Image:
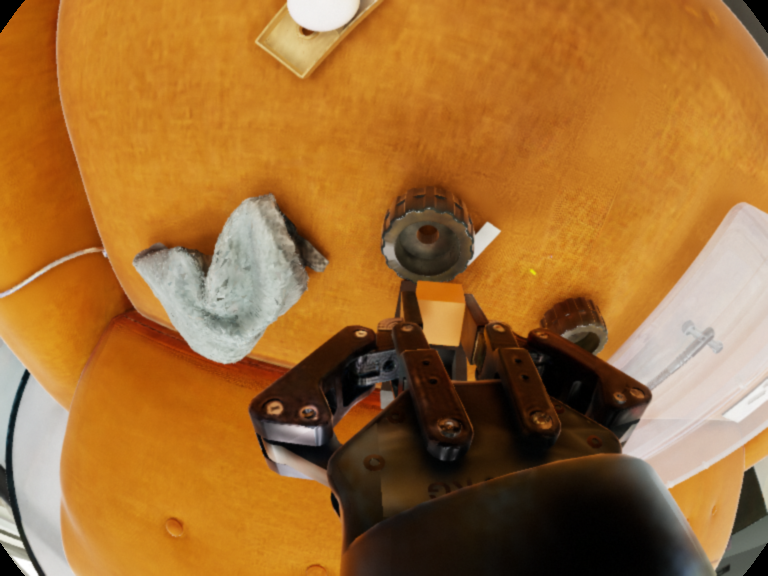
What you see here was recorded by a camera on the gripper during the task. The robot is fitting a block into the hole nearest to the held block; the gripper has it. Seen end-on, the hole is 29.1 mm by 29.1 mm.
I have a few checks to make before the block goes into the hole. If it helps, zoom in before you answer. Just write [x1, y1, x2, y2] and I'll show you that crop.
[360, 250, 510, 400]
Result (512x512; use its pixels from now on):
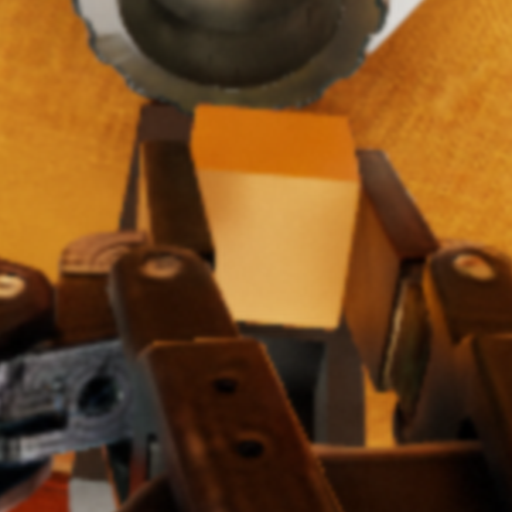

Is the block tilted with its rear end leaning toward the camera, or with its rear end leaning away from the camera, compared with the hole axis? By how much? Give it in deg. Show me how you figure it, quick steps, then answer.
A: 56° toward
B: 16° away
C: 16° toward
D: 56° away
If it were straight, the block would be seen about 44° from end-on
It's seen about 60° from end-on
Its rear end leans 60 - 44 = 16° away from the camera, so its leading end points toward the camera
So: B

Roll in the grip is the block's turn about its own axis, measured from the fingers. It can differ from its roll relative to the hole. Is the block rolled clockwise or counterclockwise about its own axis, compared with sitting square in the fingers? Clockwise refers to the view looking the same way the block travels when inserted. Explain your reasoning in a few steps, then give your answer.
Across its leading end, its midline runs from [181, 274] to [333, 288]
Square in the fingers, that would run from [181, 280] to [332, 282]
So it's rolled about 9° clockwise
So: clockwise

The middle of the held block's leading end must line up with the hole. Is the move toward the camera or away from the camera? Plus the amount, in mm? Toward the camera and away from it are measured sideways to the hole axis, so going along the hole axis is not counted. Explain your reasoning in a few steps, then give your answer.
Leading end at [257, 281], hole at [244, 397]
Gap along the axis ≈ 23.1 mm
Pushed straight in, it lands at [244, 371]
Its miss has a component of 26.0 px away from the camera
Scale that way ≈ 4.37 px/mm
Offset = 26.0 / 4.37 = 5.9 mm
So: toward, 5.9 mm

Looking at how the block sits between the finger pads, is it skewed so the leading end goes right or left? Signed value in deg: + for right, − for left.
0

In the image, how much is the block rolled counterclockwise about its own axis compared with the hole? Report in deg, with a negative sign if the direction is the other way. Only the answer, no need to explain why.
0

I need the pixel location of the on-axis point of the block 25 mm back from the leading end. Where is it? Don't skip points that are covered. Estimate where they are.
[273, 141]

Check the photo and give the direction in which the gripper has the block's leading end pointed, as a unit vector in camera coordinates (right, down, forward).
[-0.03, 0.92, 0.39]

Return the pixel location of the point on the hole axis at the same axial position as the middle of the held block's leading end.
[258, 308]
